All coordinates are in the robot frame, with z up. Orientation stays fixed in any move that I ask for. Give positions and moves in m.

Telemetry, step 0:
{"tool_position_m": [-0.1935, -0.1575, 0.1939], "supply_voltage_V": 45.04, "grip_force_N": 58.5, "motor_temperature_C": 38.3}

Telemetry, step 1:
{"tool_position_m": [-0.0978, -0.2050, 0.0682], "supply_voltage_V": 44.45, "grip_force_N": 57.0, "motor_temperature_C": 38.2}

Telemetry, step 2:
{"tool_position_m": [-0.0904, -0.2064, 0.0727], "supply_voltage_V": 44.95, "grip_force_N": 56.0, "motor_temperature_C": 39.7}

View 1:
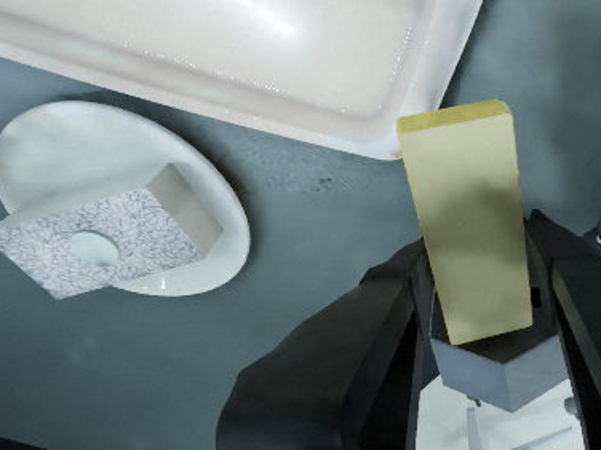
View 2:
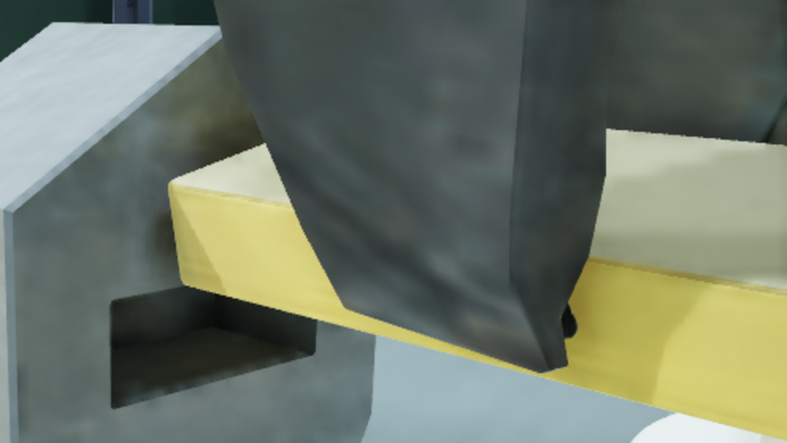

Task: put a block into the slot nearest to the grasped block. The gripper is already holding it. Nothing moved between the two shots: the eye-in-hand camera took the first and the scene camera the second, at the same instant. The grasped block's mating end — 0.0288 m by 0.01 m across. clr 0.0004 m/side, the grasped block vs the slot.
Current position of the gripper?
[-0.0904, -0.2064, 0.0727]
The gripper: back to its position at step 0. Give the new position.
[-0.1935, -0.1575, 0.1939]
